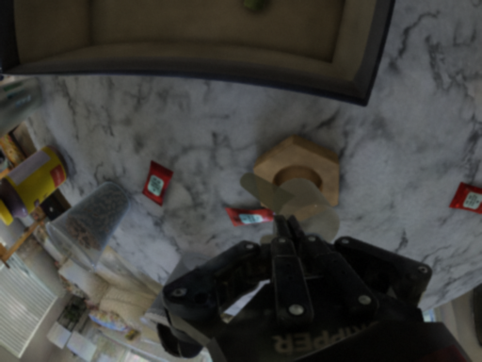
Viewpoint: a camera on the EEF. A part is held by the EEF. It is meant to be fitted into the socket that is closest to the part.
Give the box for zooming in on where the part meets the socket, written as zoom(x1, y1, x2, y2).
zoom(230, 140, 350, 260)
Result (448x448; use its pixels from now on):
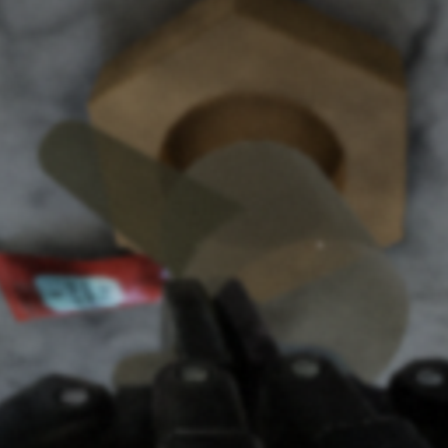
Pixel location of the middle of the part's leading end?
(245, 219)
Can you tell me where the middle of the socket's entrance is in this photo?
(251, 174)
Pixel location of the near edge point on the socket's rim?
(259, 91)
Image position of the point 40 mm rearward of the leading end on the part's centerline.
(293, 315)
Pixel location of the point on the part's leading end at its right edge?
(327, 215)
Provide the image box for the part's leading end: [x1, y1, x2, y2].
[158, 138, 328, 293]
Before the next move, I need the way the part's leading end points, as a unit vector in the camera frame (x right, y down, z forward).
[-0.05, -0.42, 0.90]
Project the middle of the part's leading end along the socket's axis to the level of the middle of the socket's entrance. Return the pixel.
(250, 175)
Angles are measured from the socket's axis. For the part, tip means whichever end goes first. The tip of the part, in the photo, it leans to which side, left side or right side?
left
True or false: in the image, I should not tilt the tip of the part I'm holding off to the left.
True
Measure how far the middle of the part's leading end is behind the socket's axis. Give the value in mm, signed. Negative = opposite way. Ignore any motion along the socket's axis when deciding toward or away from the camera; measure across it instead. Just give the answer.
0.1
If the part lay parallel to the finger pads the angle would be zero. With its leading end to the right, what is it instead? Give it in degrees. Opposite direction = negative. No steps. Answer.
-3
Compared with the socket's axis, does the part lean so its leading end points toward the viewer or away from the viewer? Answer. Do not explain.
Away
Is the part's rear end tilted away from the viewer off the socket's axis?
No
